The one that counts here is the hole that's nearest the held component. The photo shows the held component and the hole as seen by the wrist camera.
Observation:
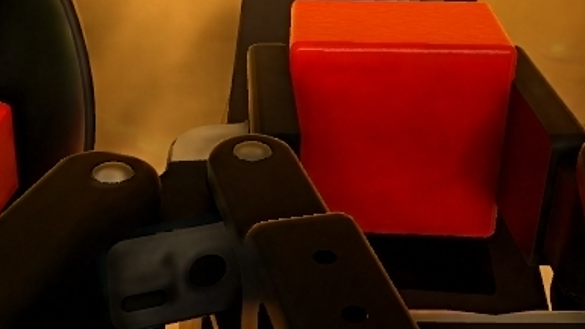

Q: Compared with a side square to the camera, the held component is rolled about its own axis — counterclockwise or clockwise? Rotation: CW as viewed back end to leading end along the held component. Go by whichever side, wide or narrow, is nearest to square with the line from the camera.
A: Counterclockwise

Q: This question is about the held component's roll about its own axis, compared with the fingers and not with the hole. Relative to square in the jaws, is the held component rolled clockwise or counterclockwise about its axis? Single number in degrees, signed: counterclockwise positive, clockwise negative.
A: -4

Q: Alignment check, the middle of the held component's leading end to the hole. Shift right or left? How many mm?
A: 0.6 mm left

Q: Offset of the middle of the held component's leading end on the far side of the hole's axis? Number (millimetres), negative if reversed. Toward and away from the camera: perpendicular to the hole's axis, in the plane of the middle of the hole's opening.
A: -0.2

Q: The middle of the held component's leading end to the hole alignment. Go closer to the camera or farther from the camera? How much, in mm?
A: 0.2 mm farther

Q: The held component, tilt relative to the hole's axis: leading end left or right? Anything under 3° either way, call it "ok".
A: Right

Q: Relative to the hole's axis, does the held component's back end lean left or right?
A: Left

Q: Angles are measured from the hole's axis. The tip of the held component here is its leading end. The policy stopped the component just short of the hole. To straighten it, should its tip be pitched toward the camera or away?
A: Its tip should be pitched away from the camera.

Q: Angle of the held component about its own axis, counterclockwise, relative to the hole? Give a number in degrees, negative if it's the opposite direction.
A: 0

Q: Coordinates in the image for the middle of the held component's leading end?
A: [383, 200]

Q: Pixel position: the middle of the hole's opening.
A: [376, 224]

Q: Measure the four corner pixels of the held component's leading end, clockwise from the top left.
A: [288, 166], [470, 172], [494, 240], [285, 232]

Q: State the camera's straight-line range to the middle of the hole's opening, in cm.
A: 17.9 cm

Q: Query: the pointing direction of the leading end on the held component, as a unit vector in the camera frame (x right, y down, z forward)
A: [0.01, 0.92, 0.40]

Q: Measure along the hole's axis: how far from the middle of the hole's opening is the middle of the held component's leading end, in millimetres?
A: 6.8 mm

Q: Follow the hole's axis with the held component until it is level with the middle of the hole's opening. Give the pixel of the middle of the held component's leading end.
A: [379, 225]

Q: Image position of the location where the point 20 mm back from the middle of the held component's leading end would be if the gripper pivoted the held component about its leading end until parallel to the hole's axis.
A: [397, 119]

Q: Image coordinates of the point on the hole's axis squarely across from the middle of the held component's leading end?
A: [380, 199]

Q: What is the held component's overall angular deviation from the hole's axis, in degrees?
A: 17
